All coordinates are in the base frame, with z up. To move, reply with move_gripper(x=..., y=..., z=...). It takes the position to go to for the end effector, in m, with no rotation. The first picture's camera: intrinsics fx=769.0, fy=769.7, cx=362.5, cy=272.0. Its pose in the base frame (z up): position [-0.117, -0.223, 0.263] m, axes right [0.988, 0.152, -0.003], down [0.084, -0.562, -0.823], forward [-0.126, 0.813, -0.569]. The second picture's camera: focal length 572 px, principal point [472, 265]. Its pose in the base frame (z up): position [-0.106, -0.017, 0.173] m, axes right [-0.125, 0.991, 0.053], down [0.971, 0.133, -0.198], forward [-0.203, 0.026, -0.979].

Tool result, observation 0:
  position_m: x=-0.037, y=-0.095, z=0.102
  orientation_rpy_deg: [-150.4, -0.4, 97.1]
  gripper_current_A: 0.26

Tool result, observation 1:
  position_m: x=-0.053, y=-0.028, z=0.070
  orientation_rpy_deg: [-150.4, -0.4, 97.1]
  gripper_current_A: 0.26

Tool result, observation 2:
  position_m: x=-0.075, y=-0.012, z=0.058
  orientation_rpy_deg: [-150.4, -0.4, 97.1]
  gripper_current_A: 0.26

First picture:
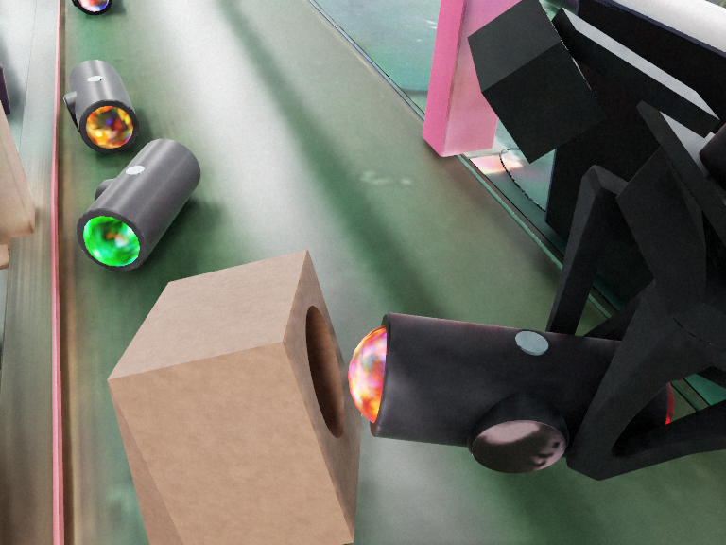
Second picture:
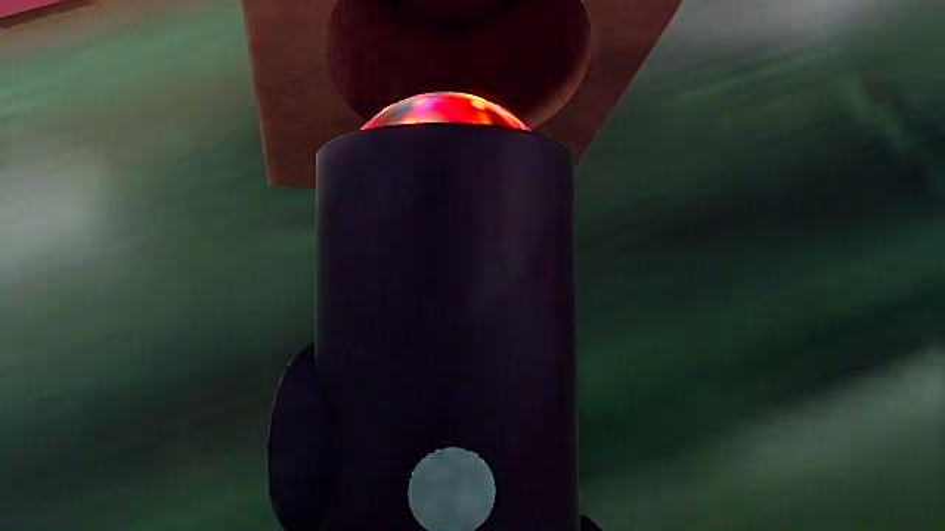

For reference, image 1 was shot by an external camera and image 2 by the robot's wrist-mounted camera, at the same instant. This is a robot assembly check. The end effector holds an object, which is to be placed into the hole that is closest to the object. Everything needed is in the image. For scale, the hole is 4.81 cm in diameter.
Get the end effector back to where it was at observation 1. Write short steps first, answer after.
Now at x=-0.075, y=-0.012, z=0.058
Move by x=0.022, y=-0.016, z=0.012
x: -0.075 + 0.022 = -0.053
y: -0.012 - 0.016 = -0.028
z: 0.058 + 0.012 = 0.070
So: move_gripper(x=-0.053, y=-0.028, z=0.070)
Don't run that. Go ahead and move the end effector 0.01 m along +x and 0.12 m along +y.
move_gripper(x=-0.065, y=0.108, z=0.058)
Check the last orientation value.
[-150.4, -0.4, 97.1]
